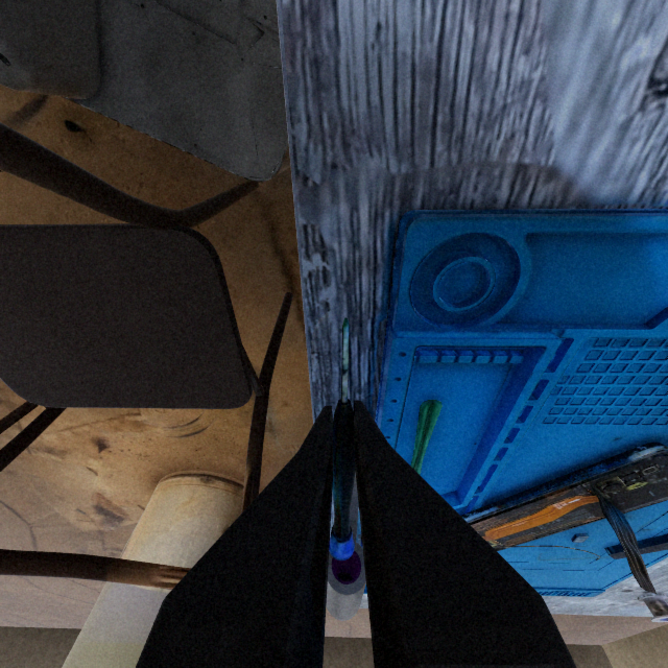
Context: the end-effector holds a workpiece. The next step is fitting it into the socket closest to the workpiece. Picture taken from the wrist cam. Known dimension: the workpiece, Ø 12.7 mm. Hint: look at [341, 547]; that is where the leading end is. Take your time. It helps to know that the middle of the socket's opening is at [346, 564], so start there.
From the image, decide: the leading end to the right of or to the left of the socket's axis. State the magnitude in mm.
3.4 mm left
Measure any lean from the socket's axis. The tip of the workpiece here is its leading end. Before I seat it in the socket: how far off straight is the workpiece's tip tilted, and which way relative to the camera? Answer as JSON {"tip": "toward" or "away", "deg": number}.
{"tip": "toward", "deg": 14}
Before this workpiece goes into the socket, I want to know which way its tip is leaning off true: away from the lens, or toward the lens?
Toward the lens
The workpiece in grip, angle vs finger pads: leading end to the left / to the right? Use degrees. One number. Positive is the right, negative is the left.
-2
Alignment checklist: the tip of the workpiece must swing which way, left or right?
left
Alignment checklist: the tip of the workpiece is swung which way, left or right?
right
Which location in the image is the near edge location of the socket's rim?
[344, 581]
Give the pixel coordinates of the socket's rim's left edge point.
[333, 562]
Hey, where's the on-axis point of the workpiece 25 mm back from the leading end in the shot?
[342, 511]
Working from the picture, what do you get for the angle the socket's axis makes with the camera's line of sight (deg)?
15
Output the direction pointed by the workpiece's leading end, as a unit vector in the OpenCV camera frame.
[0.00, 0.93, 0.36]
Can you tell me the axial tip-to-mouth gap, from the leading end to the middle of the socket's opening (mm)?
23.9
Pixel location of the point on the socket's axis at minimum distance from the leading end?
[348, 548]
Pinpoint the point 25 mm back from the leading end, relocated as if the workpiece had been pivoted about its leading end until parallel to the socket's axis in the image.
[343, 526]
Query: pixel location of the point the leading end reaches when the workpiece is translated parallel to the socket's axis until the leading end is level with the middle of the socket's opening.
[340, 563]
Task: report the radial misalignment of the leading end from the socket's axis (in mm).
3.4
